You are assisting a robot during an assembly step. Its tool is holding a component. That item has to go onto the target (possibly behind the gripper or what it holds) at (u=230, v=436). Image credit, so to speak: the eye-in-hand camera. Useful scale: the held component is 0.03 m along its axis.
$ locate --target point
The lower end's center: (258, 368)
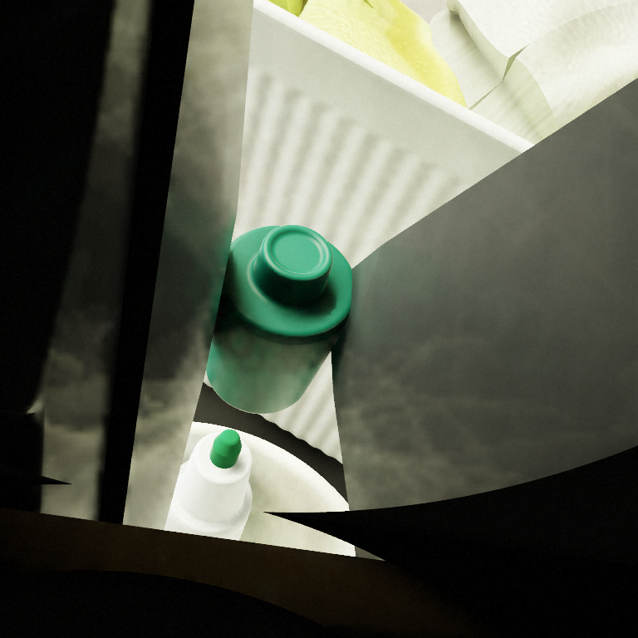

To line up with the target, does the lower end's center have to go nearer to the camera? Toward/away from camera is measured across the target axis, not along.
yes
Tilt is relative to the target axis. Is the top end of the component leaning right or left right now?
Left
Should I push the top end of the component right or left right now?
Right
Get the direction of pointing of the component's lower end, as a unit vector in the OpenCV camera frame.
[-0.22, 0.57, 0.79]
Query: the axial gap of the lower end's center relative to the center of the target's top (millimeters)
19.5 mm
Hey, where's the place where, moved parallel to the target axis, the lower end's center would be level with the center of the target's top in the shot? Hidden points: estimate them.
(235, 423)
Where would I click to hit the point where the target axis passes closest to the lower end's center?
(253, 382)
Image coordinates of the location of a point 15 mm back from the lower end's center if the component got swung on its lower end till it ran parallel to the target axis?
(280, 315)
